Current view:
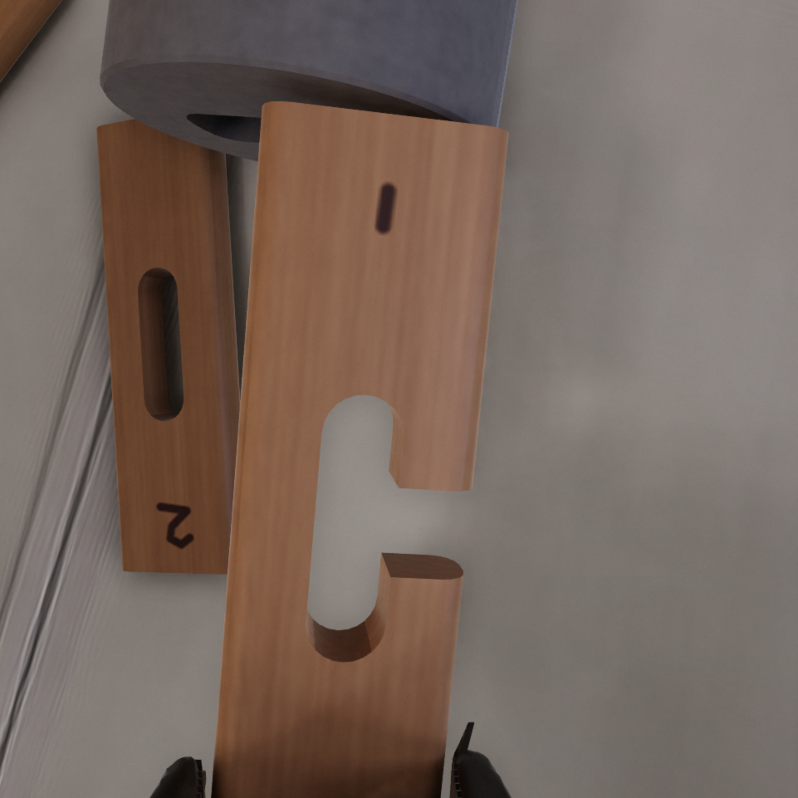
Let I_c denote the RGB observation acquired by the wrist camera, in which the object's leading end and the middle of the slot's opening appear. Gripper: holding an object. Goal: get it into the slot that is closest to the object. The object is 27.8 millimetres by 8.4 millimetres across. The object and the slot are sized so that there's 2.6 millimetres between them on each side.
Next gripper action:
Swing the object's tail end 3.5 degrees left, pivoting on its leading end. Twist it 24.9 degrees counterclockwise, as seen from its tail end. Shift the object 10.2 mm left and 21.0 mm away from the camera. Then slide it straight in.

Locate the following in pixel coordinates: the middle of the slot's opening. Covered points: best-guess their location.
x=301, y=134

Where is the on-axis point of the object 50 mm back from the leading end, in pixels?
x=348, y=552

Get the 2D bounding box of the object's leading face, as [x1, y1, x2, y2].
[262, 101, 506, 142]

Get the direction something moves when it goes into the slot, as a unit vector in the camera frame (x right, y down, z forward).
[0.15, -0.99, -0.06]

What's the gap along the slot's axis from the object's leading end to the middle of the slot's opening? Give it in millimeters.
2.1 mm

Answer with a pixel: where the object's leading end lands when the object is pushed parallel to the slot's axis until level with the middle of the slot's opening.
x=389, y=104

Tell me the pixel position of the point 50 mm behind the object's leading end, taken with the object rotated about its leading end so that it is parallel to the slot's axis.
x=322, y=553
